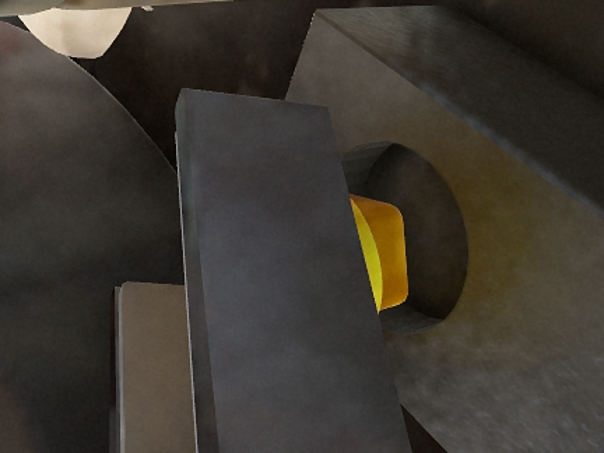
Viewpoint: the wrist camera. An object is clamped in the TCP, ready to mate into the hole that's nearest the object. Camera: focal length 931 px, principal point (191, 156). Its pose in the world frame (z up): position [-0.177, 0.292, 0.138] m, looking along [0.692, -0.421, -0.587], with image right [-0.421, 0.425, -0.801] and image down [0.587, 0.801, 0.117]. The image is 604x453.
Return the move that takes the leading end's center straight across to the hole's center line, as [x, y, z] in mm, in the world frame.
[-0.7, -0.5, 0.0]

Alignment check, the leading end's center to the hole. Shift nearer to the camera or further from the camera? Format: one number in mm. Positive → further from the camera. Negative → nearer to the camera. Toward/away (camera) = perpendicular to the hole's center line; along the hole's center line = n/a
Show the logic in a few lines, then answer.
Leading end at (374, 246), hole at (386, 237)
Gap along the axis ≈ 2.5 mm
Pushed straight in, it lands at (386, 243)
Its miss has a component of 2.1 px further from the camera
Scale that way ≈ 4.88 px/mm
Offset = 2.1 / 4.88 = 0.4 mm
Answer: -0.4

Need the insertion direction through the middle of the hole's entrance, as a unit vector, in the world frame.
[0.00, 0.00, -1.00]

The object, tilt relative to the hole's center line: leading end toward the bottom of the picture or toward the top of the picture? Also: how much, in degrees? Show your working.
Leading end at (374, 246)
10 mm back along its center line: (319, 261)
If it were straight, that would be at (326, 258)
The difference has a component of 1.6 px toward the bottom of the picture
At about 7.01 px/mm, that's 1.6 / 7.01 = 0.2 mm
Its back end leans asin(0.2 / 10) = 1° that way, so its leading end points toward the top of the picture
Answer: Up, 1°

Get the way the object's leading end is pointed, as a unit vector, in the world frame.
[-0.18, 0.05, -0.98]

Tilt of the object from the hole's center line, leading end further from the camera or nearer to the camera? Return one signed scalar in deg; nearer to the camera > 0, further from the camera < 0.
11
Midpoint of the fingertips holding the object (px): (205, 217)
